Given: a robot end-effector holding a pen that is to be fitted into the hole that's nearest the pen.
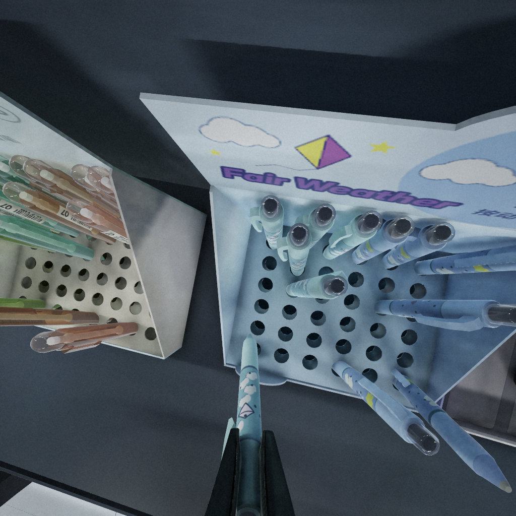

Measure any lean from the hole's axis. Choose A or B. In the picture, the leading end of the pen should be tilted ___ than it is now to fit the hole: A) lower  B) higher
A
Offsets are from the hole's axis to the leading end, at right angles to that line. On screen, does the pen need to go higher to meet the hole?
Yes
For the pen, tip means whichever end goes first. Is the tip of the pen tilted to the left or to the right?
The tip is tilted to the left.
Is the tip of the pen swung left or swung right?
It's swung left.
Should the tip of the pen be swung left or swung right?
It should be swung right.
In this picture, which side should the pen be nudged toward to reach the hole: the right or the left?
It should be nudged toward the right.
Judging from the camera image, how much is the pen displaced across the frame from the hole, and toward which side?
3.9 mm toward the left
